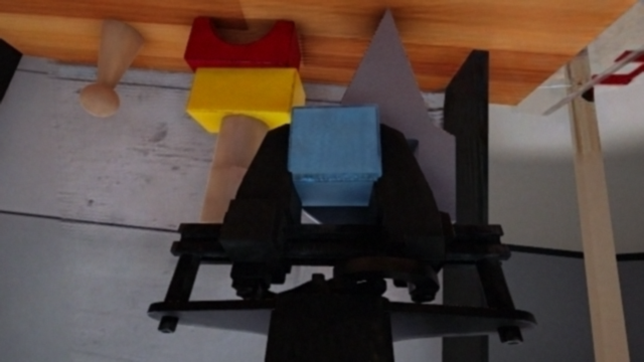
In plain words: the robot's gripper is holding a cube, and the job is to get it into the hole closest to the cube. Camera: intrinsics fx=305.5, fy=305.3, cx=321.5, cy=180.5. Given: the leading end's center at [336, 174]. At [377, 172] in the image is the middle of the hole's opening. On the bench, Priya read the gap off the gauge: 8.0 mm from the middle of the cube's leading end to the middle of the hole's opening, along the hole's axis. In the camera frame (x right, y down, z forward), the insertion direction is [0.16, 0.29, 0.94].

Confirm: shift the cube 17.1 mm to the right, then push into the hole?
Not yet. Tilt the cube's back end 5° to the left and 4° toward the viewer, pivoting on its leading end. Roll it 6° clockwise, as seen from its back end. Then make that move, and slide it straight in.
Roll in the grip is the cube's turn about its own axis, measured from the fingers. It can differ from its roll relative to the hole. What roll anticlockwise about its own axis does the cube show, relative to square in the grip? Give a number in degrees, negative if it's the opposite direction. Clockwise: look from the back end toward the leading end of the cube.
0
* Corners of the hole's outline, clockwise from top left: [341, 136], [418, 139], [416, 212], [334, 205]
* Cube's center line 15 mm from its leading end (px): [335, 158]
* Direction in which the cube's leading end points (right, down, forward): [0.08, 0.37, 0.93]
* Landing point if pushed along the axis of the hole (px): [338, 179]
